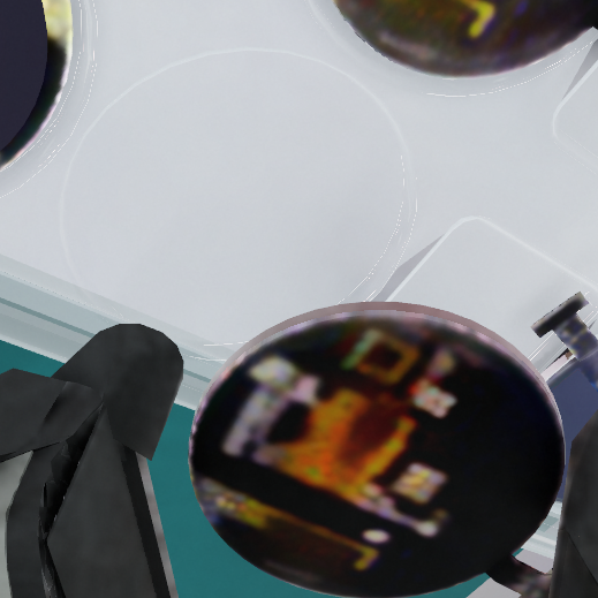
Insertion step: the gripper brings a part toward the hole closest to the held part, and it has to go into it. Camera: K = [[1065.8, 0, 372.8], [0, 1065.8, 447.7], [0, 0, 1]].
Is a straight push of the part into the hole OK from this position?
No. Swing the part's tail end 13° to the right and 11° further from the camera, pivoting on its leading end. Move the part 6 mm to the left and 13 mm nearer to the camera. Then push it straight in.
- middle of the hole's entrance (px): [245, 223]
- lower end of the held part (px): [376, 457]
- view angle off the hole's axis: 36°
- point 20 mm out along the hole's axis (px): [276, 314]
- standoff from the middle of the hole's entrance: 37 mm
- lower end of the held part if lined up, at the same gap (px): [307, 406]
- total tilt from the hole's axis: 17°
